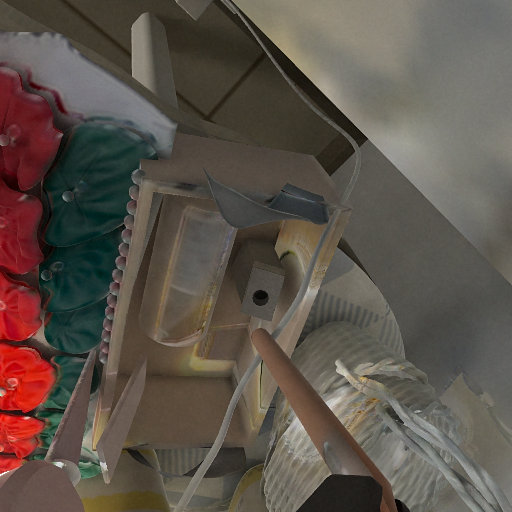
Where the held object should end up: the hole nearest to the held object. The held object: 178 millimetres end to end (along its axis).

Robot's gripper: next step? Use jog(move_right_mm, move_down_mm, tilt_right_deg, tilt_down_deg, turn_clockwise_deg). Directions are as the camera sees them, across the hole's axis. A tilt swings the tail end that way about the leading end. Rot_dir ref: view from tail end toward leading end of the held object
jog(-0.8, -1.5, -9, 5, 0)

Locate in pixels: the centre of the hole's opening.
[260, 297]

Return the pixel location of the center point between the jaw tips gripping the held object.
[369, 489]

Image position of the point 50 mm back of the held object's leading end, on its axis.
[278, 363]

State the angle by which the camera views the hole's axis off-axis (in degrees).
13°

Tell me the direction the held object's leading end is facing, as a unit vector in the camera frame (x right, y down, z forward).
[-0.14, -0.07, 0.99]

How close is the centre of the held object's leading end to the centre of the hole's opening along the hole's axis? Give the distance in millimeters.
Can't tell exactly from nearly end-on: about 50 to 86 mm. A side view would help.

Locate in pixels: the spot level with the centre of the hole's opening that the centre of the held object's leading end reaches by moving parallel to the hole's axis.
[261, 300]
